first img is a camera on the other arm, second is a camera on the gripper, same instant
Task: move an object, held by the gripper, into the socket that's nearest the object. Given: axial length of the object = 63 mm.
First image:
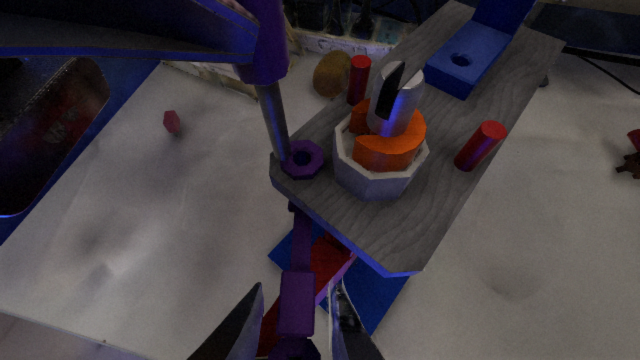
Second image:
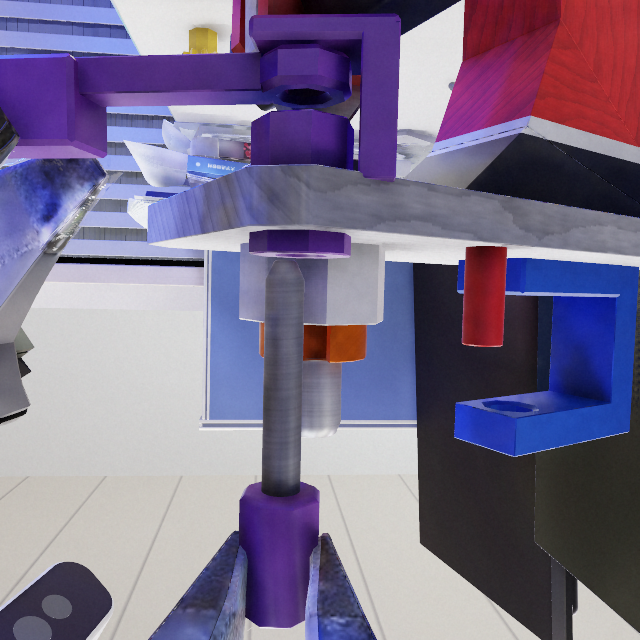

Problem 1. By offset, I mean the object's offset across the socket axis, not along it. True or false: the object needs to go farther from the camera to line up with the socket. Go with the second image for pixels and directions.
True

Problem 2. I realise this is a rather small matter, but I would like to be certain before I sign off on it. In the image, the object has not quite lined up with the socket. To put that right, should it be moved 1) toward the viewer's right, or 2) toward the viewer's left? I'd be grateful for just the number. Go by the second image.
1

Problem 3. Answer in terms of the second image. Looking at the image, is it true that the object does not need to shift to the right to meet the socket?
No

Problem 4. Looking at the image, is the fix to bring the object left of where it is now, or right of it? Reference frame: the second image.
The fix is to bring it right.
